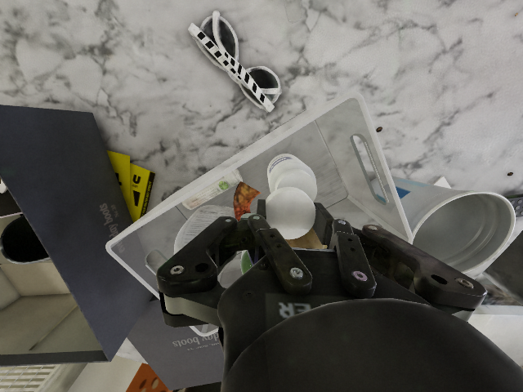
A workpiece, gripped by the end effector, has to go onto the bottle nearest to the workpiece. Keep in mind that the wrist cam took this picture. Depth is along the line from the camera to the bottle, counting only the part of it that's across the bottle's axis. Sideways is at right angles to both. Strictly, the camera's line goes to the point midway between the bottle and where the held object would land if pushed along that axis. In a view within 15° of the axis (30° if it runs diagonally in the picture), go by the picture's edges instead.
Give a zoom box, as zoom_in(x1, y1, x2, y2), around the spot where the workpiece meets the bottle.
zoom_in(230, 130, 340, 240)
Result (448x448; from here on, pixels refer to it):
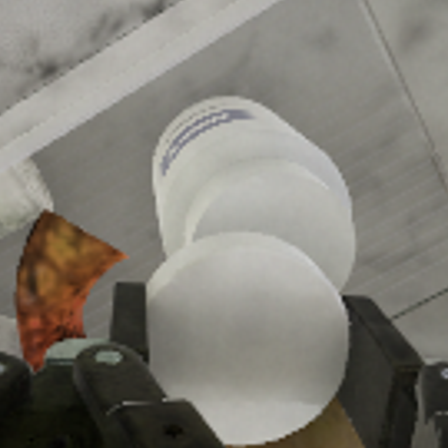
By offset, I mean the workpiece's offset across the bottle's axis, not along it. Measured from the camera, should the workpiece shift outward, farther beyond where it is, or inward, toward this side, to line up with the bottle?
Inward
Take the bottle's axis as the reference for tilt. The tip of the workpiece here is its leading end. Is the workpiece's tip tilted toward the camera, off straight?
No.
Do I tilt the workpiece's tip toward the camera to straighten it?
Yes.
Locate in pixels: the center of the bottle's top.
[272, 254]
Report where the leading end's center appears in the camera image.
[235, 328]
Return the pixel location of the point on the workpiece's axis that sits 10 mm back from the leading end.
[241, 345]
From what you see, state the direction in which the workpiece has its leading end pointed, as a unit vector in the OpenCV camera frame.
[-0.01, -0.28, 0.96]
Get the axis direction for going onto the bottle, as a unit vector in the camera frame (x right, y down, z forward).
[-0.01, -0.35, 0.94]
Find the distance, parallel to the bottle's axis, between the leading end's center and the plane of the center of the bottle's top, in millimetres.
14.3 mm
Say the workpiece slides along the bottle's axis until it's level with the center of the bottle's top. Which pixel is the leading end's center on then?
[226, 304]
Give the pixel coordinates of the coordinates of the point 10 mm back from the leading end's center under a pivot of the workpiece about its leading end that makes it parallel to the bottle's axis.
[241, 348]
